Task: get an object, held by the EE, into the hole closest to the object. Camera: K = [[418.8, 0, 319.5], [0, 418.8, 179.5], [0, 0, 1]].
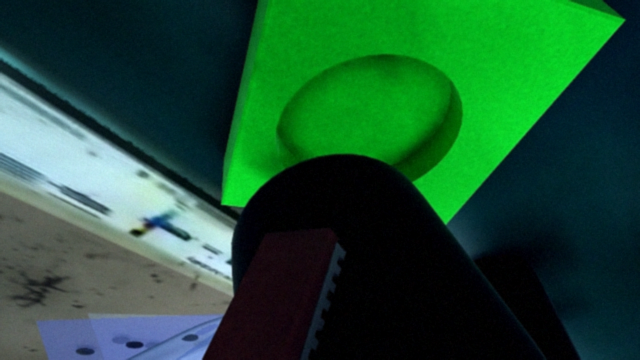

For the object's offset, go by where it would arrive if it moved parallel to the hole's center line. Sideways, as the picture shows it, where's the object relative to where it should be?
Too far left
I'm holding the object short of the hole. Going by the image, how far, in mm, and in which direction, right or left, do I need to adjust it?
22.0 mm, right
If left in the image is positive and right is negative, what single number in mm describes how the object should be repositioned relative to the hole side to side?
-22.0 mm
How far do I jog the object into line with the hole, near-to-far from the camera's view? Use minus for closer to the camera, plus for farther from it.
-14.0 mm
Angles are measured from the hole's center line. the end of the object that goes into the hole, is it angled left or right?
left
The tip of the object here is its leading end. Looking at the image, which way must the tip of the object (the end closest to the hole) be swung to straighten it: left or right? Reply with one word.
right
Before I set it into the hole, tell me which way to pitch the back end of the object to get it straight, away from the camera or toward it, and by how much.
Away from the camera by 13°
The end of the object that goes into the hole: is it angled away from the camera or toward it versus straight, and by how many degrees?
Away from the camera, 13°
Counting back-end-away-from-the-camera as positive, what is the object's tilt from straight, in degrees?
-13 degrees
